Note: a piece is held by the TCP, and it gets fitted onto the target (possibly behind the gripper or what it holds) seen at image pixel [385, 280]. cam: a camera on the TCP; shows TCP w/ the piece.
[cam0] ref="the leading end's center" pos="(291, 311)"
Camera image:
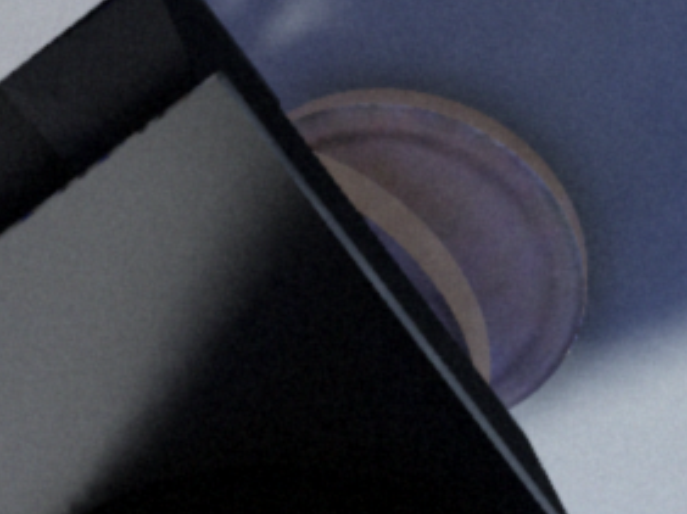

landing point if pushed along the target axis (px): (315, 262)
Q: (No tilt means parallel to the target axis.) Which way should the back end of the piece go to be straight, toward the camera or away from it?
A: Toward the camera, by 11.0°.
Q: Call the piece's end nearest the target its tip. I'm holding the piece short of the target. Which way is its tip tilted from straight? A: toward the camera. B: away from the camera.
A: A
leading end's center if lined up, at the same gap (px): (367, 332)
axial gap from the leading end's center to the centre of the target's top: 19.2 mm
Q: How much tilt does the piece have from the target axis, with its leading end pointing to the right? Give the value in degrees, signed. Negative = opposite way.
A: 7.5
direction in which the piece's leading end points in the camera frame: [0.46, -0.51, 0.73]
